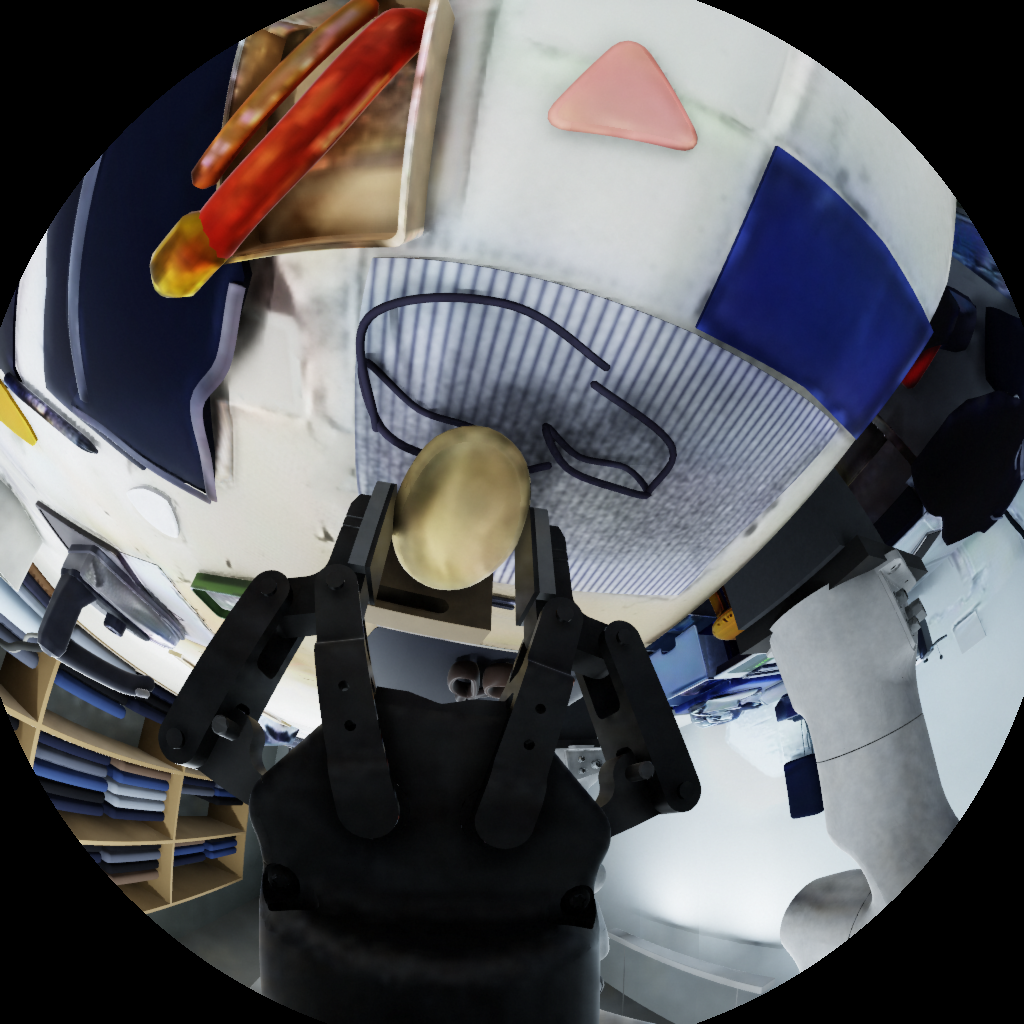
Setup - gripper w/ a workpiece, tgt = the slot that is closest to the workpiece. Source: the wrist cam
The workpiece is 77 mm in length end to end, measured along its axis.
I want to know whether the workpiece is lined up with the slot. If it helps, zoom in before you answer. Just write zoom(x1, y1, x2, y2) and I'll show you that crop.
zoom(270, 380, 530, 640)
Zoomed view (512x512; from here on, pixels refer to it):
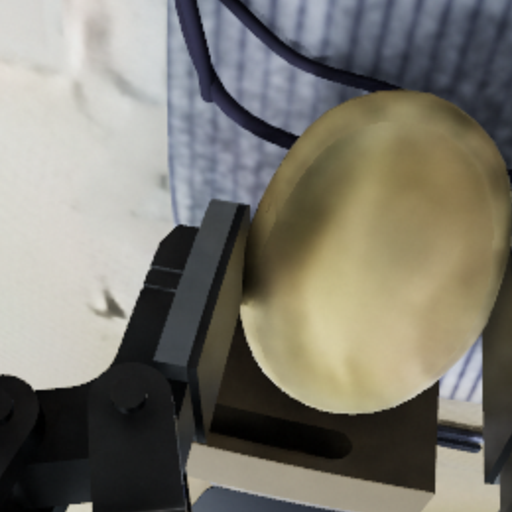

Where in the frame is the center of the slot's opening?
(269, 430)

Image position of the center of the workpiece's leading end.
(326, 407)

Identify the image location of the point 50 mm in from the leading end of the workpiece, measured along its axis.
(385, 230)

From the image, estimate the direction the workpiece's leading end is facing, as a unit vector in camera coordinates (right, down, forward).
[-0.34, 0.74, 0.58]

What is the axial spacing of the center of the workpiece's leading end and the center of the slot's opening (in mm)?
10.2 mm

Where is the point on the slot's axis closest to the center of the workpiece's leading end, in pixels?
(275, 408)

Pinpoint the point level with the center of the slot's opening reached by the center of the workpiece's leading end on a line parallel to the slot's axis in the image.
(317, 428)

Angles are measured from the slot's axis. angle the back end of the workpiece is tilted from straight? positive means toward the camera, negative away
-8.5°

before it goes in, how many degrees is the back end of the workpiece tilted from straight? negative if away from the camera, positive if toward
-8.5°

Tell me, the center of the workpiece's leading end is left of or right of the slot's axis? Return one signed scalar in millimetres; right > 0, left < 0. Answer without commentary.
+10.3

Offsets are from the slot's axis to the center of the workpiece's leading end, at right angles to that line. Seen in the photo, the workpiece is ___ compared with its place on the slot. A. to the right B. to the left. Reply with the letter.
A

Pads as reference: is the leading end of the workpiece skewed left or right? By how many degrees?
Left, 6.4 degrees

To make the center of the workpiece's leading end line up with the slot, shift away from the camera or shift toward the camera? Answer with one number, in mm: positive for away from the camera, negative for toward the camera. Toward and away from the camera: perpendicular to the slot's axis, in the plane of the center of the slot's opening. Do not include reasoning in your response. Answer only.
-4.8

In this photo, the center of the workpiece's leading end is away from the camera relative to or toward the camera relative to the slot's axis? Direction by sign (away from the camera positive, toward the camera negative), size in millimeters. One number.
+4.8
